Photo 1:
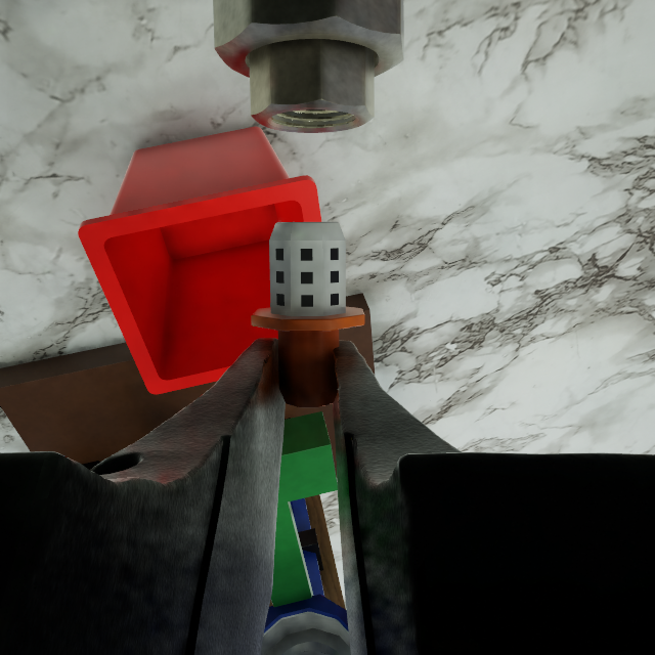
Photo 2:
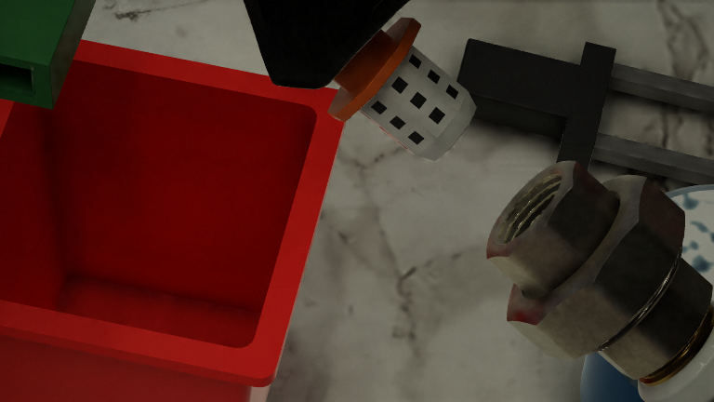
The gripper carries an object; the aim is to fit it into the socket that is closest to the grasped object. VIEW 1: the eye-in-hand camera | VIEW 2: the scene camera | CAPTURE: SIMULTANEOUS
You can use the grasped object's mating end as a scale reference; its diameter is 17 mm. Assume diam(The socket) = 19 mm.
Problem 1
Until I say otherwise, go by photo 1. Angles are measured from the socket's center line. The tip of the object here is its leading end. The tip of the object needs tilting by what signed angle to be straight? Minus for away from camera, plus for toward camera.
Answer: -3°

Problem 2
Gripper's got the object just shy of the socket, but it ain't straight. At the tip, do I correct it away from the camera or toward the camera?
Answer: Away

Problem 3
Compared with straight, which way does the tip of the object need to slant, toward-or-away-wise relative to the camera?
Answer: Away from the camera

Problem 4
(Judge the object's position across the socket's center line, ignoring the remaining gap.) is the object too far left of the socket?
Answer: yes

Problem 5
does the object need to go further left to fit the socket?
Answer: no

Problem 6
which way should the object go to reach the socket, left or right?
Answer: right
